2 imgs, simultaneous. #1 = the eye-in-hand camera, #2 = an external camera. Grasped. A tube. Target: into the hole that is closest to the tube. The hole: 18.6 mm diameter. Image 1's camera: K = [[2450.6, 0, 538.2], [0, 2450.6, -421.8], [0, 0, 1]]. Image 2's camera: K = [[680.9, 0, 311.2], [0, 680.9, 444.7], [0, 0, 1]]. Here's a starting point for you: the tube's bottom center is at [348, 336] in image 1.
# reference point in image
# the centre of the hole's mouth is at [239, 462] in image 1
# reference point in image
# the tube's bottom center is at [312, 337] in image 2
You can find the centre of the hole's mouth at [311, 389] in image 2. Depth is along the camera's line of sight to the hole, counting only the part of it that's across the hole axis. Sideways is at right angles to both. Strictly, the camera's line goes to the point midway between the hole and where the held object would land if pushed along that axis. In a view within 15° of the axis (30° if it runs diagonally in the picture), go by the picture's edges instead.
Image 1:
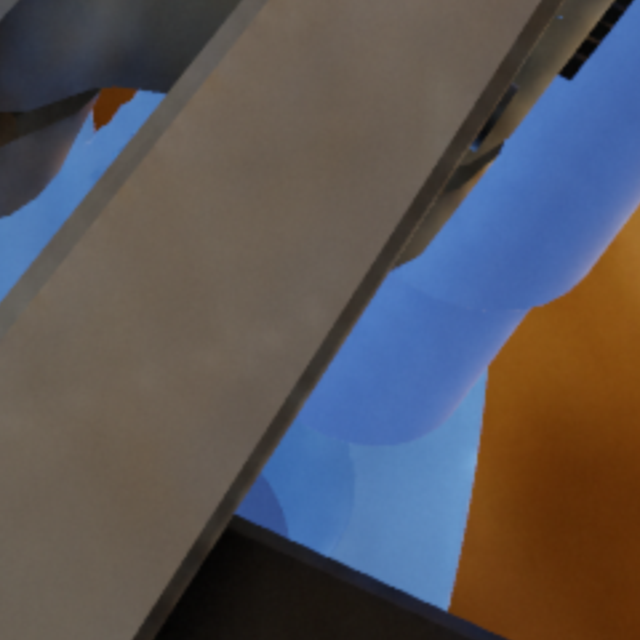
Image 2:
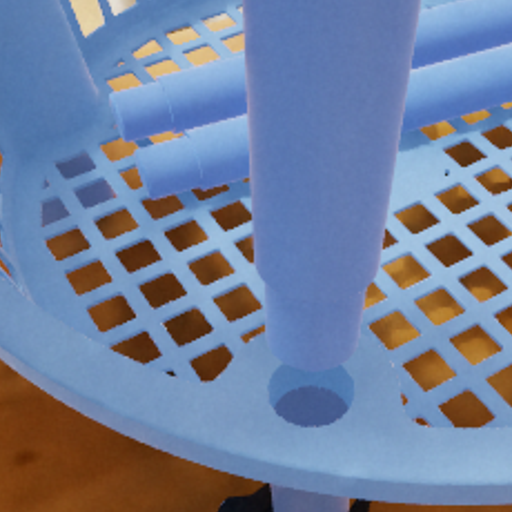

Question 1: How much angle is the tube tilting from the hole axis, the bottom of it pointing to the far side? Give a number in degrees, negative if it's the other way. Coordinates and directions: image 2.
-3
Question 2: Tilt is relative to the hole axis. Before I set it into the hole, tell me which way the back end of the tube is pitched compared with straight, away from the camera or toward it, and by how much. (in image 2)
Away from the camera by 3°
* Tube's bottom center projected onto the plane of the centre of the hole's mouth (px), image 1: [246, 461]
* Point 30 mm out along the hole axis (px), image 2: [311, 295]
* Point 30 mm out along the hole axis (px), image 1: [411, 252]
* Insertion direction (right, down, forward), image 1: [-0.46, 0.68, 0.57]
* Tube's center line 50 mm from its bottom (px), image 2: [326, 81]
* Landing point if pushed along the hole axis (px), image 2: [312, 391]
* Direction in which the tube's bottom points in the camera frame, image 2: [-0.04, 0.54, 0.84]
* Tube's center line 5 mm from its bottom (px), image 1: [375, 297]
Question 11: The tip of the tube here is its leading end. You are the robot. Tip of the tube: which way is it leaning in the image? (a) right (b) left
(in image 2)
b
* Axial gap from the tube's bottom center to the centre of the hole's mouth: 18.5 mm
